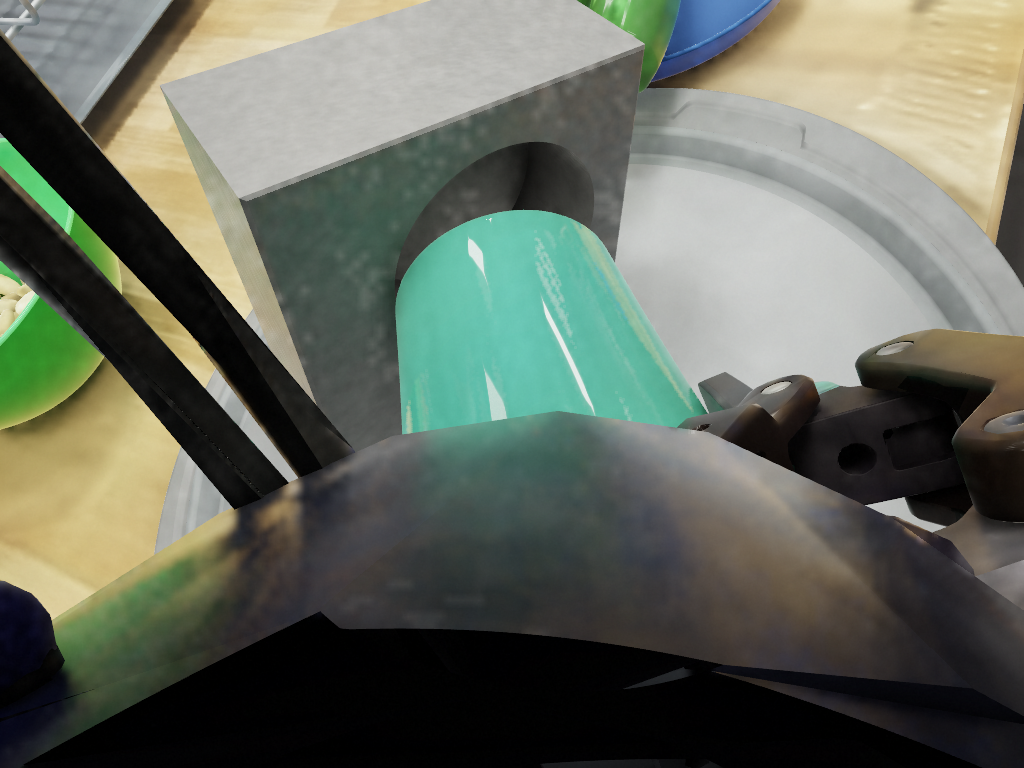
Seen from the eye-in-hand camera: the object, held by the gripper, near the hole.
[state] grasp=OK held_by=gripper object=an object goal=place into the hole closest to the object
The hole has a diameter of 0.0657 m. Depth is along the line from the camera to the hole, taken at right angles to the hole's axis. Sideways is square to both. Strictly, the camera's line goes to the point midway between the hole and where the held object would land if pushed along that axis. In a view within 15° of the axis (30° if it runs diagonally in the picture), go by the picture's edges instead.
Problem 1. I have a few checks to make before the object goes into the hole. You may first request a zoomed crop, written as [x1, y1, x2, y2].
[200, 10, 740, 550]
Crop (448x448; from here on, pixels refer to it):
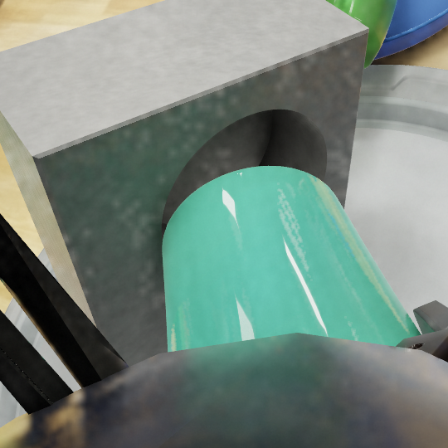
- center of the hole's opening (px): [249, 201]
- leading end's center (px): [251, 228]
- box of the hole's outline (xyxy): [162, 109, 326, 277]
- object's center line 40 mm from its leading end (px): [281, 329]
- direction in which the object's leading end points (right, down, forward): [-0.22, -0.80, 0.56]
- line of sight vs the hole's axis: 51°
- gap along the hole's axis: 10.7 mm
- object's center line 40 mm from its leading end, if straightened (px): [327, 309]
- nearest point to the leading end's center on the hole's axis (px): [267, 219]
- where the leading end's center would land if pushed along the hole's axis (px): [233, 210]
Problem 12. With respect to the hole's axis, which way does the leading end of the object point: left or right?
right
